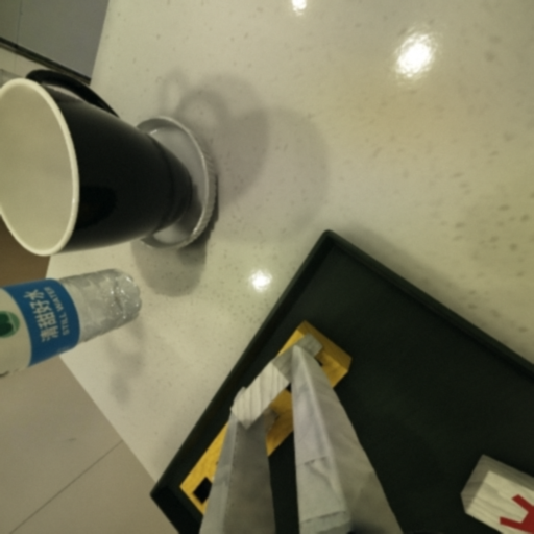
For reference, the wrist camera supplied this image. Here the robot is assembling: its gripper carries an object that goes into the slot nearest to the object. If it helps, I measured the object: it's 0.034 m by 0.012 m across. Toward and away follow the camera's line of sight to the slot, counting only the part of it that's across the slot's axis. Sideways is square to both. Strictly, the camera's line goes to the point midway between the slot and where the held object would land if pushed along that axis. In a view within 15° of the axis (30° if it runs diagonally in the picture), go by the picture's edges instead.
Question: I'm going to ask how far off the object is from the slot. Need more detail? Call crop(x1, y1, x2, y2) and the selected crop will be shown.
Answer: crop(190, 260, 420, 490)
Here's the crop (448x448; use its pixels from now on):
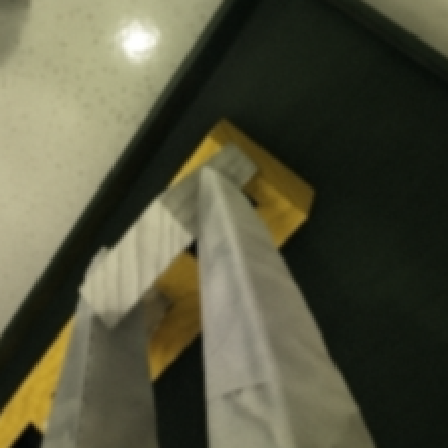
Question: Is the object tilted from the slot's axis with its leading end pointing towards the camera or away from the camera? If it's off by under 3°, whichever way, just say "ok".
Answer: away
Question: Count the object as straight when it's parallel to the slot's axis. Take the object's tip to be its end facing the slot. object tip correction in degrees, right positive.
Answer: -5
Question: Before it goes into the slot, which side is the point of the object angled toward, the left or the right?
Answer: It's angled toward the right.
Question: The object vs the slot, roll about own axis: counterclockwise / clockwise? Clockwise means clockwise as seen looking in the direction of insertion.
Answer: clockwise
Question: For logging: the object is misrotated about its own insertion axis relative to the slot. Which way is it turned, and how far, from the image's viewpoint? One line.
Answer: clockwise 3 degrees
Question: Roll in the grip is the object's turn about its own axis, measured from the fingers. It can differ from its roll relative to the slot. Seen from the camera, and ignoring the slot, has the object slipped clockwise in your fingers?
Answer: No
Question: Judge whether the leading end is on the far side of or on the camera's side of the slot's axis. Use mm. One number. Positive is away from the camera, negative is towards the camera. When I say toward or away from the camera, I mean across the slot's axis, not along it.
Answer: -16.0
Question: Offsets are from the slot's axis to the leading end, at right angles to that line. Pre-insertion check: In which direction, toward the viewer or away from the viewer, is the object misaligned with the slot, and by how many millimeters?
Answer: Toward the viewer, 16.0 mm
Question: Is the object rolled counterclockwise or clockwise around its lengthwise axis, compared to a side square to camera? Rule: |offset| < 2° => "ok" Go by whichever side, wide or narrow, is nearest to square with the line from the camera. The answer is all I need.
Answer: counterclockwise
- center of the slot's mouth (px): (214, 224)
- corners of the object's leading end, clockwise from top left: (231, 140), (260, 167), (196, 237), (170, 209)
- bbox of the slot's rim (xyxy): [172, 176, 260, 270]
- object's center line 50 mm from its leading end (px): (143, 255)
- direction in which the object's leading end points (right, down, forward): [0.45, 0.00, 0.89]
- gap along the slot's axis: 6.3 mm
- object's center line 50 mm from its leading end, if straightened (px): (146, 290)
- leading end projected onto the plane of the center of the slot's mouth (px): (219, 180)
